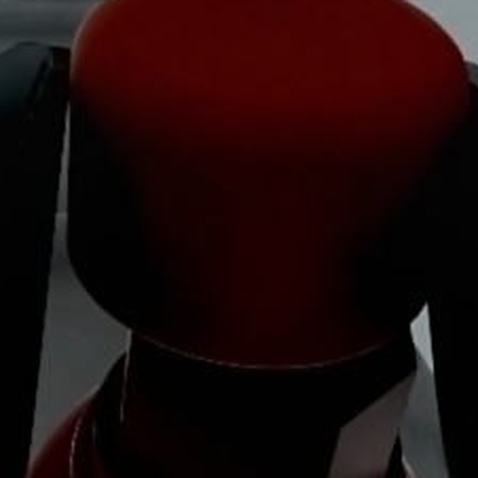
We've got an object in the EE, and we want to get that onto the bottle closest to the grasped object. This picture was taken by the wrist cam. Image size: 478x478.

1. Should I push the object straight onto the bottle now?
No. Tilt the object's top 3° to the right and 6° toward the viewer, pivoting on its lower end. Move the object 3.0 mm to the right and 1.8 mm toward the viewer. Then guide it straight on.
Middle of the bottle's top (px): (273, 308)
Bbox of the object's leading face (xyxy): [66, 150, 432, 371]
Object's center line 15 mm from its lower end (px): (265, 89)
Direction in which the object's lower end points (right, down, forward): [-0.05, 0.89, 0.46]
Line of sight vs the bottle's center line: 45°
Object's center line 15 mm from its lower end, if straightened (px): (274, 102)
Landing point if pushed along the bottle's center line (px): (241, 286)
